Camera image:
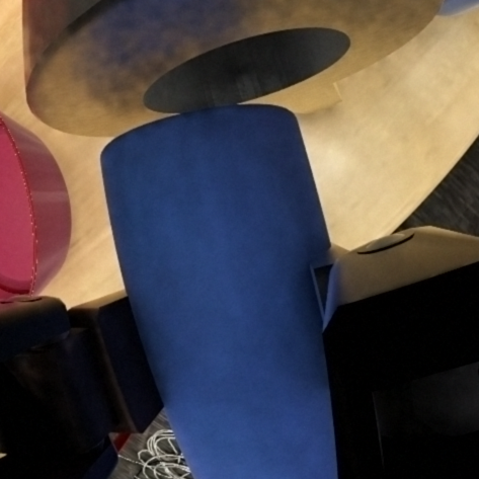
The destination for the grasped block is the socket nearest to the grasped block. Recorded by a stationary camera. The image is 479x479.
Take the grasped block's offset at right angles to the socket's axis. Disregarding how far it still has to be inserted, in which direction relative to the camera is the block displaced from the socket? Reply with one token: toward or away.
away
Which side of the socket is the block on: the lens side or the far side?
the far side
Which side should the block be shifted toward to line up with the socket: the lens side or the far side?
the lens side
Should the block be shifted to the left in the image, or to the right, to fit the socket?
It should be shifted to the right.
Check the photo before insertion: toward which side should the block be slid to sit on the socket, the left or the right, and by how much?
The right, 12 mm
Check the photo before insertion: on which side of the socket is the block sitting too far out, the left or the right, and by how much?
The left, 12 mm
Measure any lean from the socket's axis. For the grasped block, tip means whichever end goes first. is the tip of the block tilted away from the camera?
yes
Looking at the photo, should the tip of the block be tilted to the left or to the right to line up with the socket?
To the left.
